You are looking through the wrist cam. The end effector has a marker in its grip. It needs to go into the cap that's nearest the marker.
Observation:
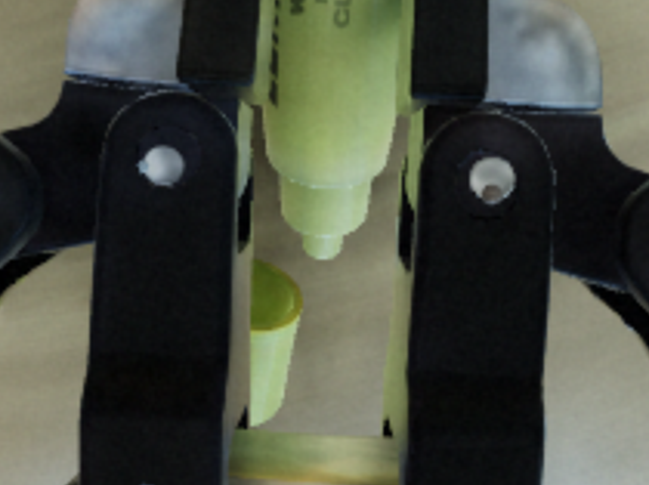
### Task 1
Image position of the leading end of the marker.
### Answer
(321, 257)
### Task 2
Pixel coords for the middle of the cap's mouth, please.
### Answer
(250, 292)
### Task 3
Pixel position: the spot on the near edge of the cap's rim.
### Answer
(240, 320)
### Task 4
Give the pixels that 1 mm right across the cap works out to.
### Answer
6.9
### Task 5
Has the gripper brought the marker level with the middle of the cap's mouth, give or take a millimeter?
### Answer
No
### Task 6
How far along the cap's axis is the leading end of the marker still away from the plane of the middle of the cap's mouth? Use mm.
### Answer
8 mm
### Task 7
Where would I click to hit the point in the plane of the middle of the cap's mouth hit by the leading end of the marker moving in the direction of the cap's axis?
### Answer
(308, 297)
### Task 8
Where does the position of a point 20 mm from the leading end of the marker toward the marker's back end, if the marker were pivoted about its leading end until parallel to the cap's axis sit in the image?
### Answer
(355, 149)
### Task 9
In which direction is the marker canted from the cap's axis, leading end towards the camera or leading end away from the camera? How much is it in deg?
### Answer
2.7° away
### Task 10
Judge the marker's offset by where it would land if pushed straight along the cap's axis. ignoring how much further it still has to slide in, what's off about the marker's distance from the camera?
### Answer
it's too far
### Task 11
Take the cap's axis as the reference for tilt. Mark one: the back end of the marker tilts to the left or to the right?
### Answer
left
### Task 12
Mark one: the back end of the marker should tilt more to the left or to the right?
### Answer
right
